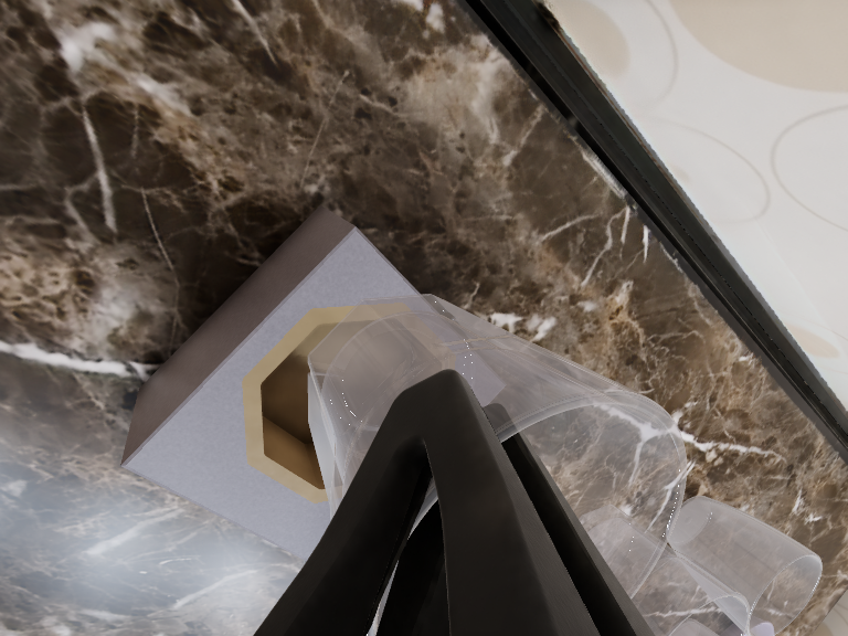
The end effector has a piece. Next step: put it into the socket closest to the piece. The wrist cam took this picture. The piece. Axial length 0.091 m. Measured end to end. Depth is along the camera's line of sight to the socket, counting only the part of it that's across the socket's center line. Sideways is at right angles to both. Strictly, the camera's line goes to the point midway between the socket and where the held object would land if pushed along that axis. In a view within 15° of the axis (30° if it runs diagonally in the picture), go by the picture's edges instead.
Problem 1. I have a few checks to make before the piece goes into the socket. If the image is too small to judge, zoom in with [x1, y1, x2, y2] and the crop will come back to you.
[110, 150, 520, 560]
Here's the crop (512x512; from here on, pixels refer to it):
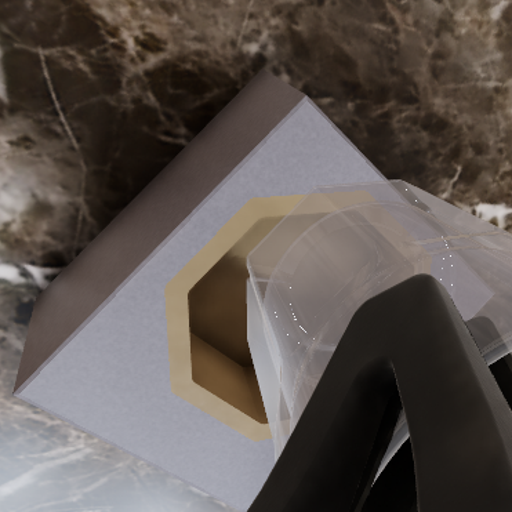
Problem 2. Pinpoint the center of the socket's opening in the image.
[308, 320]
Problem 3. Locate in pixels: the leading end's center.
[351, 281]
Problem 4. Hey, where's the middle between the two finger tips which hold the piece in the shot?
[431, 321]
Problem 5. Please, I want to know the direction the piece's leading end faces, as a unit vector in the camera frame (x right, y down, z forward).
[-0.42, -0.36, 0.83]
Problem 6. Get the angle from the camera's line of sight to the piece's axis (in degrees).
36°
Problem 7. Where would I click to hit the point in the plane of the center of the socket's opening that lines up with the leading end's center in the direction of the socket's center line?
[346, 274]
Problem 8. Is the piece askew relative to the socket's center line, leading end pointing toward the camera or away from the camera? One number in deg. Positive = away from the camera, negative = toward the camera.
-3
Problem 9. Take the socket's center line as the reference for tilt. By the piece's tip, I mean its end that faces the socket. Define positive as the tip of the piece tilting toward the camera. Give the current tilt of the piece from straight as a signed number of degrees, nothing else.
3
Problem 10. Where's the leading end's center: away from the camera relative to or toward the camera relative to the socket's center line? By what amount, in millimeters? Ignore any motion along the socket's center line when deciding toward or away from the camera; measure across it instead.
Toward, 5.9 mm
